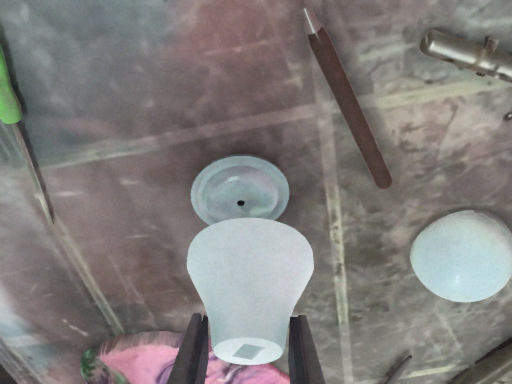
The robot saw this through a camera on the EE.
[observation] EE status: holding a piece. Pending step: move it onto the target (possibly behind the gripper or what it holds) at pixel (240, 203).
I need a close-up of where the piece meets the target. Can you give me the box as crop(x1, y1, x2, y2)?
crop(150, 134, 400, 384)
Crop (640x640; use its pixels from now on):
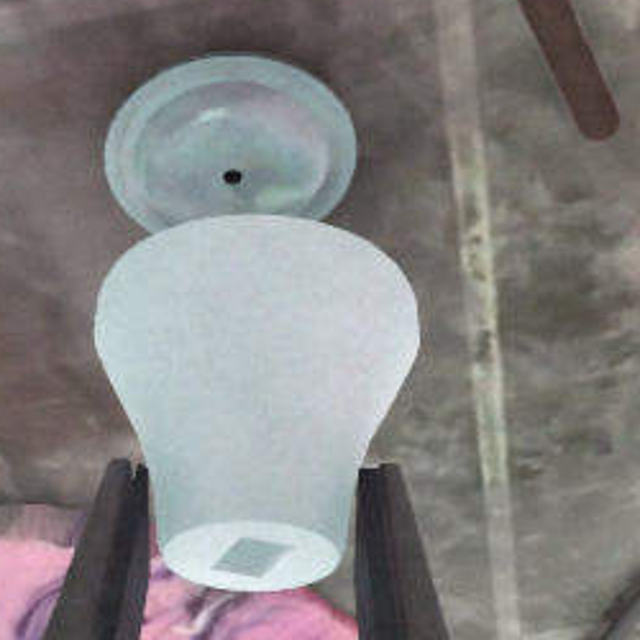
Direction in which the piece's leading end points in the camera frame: [0.01, -0.76, 0.65]

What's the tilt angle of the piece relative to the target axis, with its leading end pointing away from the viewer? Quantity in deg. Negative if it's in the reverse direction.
-11

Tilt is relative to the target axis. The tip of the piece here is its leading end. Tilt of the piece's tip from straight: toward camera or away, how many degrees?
Toward, 11°
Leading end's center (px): (257, 307)
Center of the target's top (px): (232, 177)
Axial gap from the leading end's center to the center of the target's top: 28.5 mm
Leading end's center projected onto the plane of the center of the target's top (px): (249, 205)

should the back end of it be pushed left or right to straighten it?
right

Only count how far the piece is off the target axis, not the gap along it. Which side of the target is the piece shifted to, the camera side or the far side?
The far side, 7.6 mm.

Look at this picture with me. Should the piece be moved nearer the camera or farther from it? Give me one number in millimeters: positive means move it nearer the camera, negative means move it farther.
+7.6 mm
